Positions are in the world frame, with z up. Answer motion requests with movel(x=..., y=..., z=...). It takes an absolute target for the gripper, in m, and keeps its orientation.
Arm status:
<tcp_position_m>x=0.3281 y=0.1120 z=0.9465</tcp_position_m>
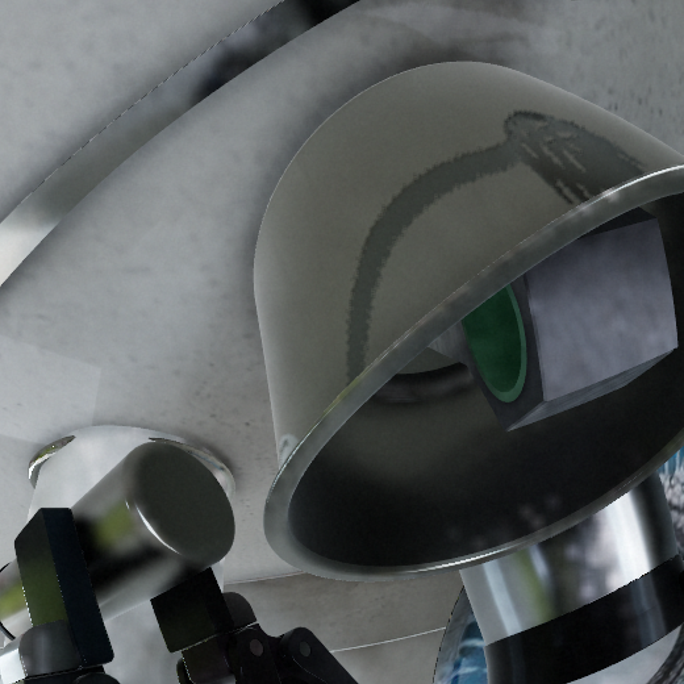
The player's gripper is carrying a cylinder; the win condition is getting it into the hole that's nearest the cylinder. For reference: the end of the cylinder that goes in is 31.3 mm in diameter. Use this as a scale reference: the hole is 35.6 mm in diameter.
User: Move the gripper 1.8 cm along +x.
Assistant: movel(x=0.3461, y=0.1120, z=0.9465)
